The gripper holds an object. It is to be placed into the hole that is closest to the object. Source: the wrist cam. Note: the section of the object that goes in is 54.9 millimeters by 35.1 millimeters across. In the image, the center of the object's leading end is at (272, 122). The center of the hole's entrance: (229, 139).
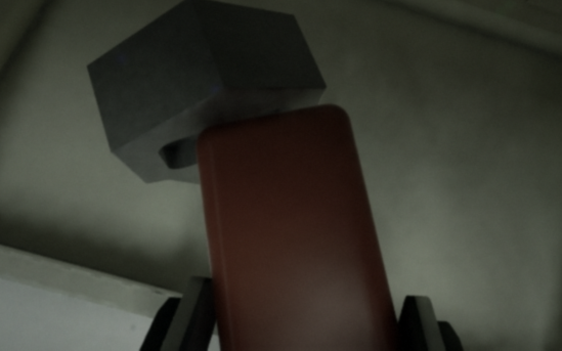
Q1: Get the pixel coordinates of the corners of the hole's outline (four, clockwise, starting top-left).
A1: (153, 147), (295, 103), (285, 134), (171, 172)
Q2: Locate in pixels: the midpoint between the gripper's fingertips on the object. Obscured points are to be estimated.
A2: (310, 288)
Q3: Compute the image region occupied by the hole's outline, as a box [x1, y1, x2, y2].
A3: [153, 103, 295, 172]
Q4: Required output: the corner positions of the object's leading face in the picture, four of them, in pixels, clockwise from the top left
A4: (199, 123), (337, 97), (332, 122), (219, 143)
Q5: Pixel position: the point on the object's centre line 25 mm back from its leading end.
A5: (284, 187)
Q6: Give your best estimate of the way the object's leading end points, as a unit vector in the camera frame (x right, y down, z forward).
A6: [-0.19, -0.95, 0.24]
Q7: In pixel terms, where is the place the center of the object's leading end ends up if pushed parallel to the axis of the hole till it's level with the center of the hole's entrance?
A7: (267, 109)
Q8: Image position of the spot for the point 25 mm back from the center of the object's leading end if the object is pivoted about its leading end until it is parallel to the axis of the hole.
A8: (297, 183)
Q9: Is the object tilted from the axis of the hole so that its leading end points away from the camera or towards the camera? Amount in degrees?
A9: 1 deg towards
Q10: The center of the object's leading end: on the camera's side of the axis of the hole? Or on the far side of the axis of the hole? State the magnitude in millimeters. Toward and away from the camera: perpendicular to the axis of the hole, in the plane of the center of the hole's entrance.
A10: 18.2 mm to the camera's side
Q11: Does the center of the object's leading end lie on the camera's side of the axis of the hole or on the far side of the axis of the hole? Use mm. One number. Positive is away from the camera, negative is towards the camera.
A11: -18.2
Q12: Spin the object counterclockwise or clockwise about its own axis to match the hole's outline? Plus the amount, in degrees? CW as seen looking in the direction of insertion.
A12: 11 deg clockwise
